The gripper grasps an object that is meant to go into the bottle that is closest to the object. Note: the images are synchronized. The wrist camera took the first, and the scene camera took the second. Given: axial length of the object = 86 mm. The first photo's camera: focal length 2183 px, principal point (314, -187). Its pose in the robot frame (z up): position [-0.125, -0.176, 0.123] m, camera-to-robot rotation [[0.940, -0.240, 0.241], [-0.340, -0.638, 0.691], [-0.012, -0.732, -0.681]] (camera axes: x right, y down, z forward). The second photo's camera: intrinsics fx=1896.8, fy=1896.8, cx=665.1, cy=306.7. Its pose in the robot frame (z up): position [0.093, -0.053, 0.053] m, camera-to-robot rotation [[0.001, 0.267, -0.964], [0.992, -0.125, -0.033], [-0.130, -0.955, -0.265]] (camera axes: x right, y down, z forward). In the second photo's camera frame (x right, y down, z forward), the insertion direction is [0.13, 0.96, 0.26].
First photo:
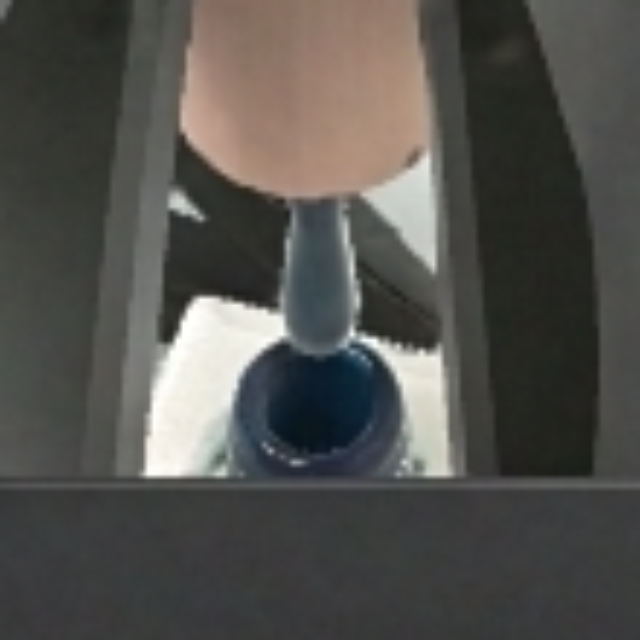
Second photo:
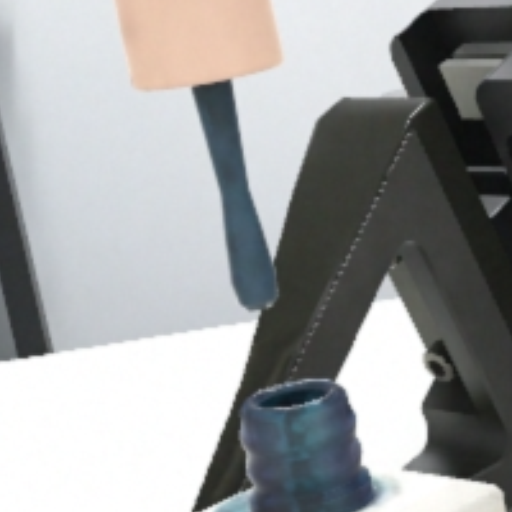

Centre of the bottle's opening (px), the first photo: (318, 397)
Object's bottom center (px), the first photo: (320, 335)
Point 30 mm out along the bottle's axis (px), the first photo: (312, 107)
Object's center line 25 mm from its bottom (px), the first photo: (314, 84)
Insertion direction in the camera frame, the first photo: [0.01, 0.73, 0.68]
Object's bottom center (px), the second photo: (260, 308)
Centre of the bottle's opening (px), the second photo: (292, 395)
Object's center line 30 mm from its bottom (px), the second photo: (198, 26)
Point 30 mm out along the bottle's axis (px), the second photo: (238, 119)
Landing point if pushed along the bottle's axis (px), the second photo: (277, 395)
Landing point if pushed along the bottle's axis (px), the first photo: (321, 420)
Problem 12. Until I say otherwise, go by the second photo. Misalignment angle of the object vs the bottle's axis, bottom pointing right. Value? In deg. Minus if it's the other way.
+1
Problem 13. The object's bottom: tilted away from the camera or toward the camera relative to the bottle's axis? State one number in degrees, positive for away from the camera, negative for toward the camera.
-1
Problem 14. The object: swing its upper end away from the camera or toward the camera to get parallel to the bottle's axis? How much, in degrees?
Toward, 1 degree
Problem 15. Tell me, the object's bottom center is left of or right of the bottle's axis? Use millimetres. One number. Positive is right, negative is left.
-2
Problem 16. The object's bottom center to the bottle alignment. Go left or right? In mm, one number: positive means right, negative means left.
+2
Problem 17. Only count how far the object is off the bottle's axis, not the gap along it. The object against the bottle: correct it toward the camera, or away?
toward the camera
